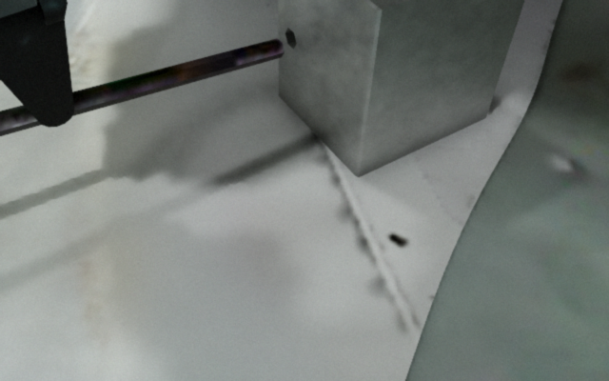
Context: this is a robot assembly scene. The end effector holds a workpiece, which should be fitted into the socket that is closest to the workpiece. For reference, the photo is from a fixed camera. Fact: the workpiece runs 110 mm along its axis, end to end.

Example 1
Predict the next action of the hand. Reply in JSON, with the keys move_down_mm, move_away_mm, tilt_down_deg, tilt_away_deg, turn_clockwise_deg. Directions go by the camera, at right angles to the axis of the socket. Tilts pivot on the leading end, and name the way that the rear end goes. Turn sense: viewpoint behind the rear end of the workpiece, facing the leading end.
{"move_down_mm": -1.5, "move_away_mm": -0.7, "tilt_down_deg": 3, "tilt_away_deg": 3, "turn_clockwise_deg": 0}
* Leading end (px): x=279, y=47
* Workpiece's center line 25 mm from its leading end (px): x=200, y=69
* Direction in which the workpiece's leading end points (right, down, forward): [0.83, -0.34, 0.44]
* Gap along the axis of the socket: 4 mm
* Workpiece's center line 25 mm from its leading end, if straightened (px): x=201, y=74
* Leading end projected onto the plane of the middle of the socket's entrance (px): x=291, y=43
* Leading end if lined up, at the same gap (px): x=278, y=42
